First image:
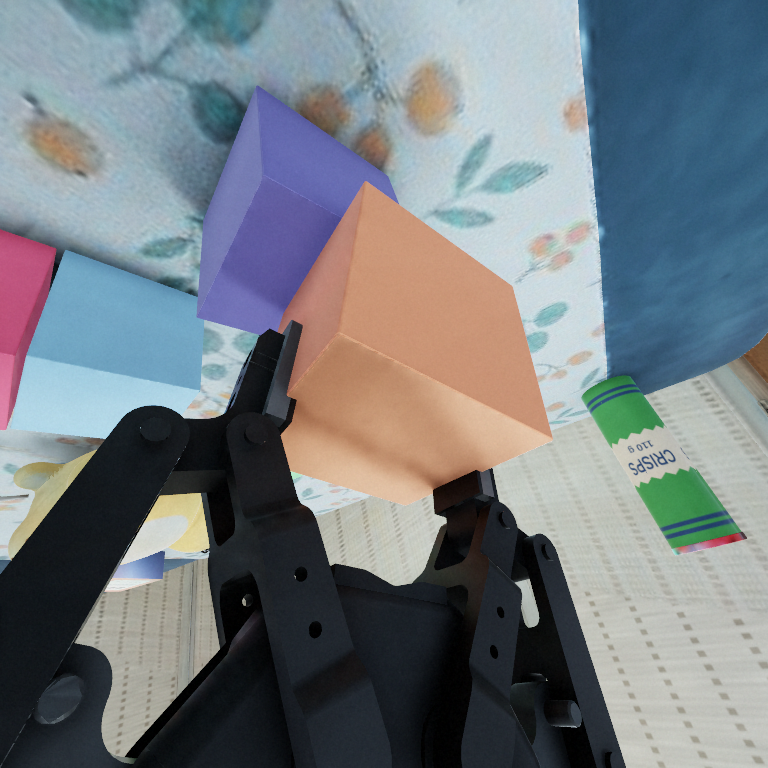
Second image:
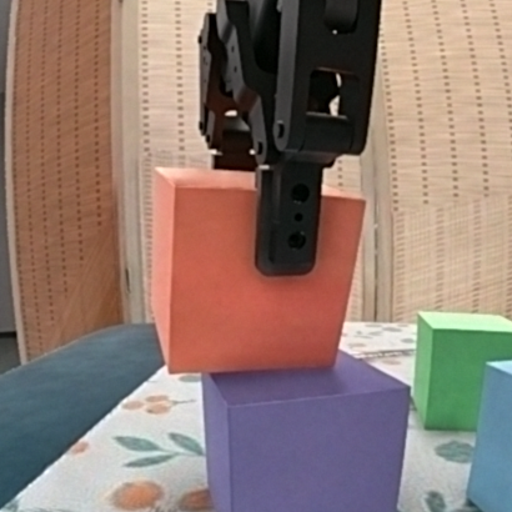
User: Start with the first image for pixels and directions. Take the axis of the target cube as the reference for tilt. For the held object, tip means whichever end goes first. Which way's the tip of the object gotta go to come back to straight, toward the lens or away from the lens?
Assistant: Toward

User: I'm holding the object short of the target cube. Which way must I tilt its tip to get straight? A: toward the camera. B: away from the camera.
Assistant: A

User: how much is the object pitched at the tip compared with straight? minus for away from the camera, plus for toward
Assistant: -8°

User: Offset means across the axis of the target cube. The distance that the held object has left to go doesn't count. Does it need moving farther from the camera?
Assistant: No.

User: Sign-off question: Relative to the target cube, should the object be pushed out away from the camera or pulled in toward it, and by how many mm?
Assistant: In toward the camera, 3.6 mm

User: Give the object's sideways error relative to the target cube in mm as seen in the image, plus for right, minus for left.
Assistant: +33.0 mm

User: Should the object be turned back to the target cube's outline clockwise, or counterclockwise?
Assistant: clockwise

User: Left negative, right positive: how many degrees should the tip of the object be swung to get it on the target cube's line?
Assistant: -14°
